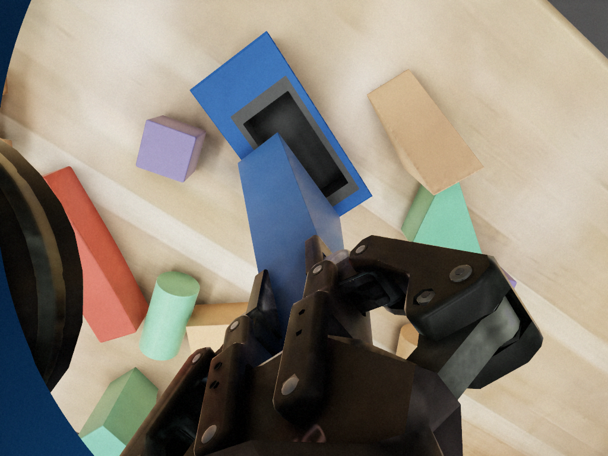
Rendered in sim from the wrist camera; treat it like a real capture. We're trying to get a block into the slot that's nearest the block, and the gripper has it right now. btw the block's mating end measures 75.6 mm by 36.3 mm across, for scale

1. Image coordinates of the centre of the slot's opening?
(297, 154)
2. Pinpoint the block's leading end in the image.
(289, 190)
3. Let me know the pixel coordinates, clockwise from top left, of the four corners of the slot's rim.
(242, 123), (288, 90), (348, 183), (305, 211)
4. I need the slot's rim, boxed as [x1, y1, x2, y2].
[242, 90, 348, 211]
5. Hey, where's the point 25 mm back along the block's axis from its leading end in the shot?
(287, 199)
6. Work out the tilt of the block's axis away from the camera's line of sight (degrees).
14
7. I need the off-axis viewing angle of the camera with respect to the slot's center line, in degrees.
11
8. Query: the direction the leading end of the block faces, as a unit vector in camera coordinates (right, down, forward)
[0.03, -0.32, 0.95]
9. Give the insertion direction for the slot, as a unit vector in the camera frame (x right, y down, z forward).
[-0.01, -0.36, 0.93]
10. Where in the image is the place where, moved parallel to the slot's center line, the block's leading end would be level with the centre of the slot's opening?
(289, 188)
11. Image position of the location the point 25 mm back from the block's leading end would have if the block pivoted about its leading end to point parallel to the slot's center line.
(288, 200)
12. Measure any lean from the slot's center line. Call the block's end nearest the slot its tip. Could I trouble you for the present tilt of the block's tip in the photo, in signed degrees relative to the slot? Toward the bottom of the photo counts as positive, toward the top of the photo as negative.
+2°
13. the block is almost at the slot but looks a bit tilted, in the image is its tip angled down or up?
its tip is angled down.
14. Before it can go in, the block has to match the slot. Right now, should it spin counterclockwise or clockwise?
clockwise
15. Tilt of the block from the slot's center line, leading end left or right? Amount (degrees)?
3° right
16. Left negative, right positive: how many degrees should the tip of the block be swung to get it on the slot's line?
-3°
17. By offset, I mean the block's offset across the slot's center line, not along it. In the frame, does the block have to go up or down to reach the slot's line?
It has to go up in the frame.
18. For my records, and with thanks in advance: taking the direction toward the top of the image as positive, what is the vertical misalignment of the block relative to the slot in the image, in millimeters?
-24.6 mm
